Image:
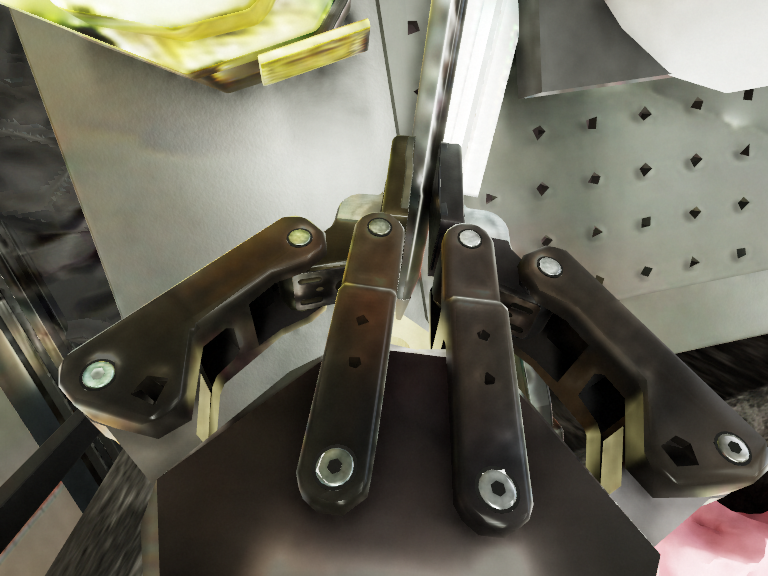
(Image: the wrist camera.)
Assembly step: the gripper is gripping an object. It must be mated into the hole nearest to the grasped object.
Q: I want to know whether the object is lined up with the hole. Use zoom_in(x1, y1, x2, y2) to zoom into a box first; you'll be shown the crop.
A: zoom_in(300, 220, 490, 410)
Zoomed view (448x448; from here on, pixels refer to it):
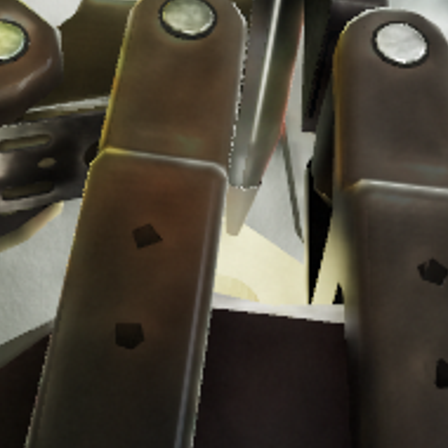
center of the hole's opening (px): (218, 304)
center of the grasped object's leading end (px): (232, 232)
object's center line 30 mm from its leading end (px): (260, 58)
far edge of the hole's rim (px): (222, 274)
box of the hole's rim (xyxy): [176, 274, 260, 335]
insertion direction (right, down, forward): [-0.09, 0.78, 0.62]
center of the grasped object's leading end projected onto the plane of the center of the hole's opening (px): (223, 295)
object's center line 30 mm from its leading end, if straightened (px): (255, 77)
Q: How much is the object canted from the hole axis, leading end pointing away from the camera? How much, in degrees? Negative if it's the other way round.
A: -11
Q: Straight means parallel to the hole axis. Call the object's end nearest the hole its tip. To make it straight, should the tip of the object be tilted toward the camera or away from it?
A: The tip should be tilted 11° away from the camera.
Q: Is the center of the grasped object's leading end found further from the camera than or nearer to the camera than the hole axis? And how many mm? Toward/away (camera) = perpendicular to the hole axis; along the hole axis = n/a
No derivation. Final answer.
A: further, 2 mm
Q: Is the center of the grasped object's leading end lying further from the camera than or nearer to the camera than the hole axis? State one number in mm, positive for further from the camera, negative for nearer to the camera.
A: +2
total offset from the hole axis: 2 mm
